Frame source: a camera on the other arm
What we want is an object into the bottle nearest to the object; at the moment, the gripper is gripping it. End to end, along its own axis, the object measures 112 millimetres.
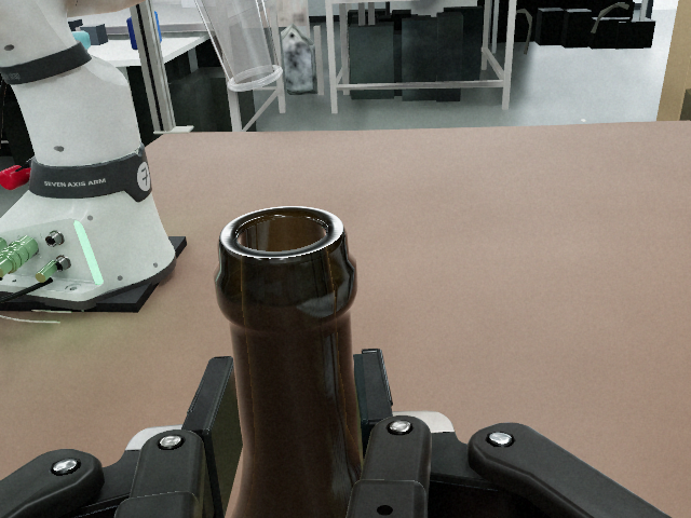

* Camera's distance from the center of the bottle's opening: 14.0 cm
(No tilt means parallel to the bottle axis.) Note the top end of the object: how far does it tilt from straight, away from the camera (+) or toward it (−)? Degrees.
-4°
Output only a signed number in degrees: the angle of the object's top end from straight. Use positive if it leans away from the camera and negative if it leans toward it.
-4
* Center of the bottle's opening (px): (282, 230)
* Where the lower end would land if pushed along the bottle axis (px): (270, 213)
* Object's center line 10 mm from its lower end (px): (241, 35)
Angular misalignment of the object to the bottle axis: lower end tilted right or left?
Right
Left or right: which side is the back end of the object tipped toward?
Left
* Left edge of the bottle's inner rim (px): (236, 235)
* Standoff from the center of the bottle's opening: 30.9 mm
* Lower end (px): (256, 81)
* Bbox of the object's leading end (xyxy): [228, 70, 283, 93]
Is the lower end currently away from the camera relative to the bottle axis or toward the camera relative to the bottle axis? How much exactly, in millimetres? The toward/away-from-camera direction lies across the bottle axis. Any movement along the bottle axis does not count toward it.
Away, 10.4 mm
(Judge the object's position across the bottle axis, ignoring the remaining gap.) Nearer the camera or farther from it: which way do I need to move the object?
Nearer the camera.
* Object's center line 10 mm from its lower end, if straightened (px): (250, 32)
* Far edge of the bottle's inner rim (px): (279, 213)
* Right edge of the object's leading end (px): (283, 73)
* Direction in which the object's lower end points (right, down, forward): [0.24, 0.81, 0.53]
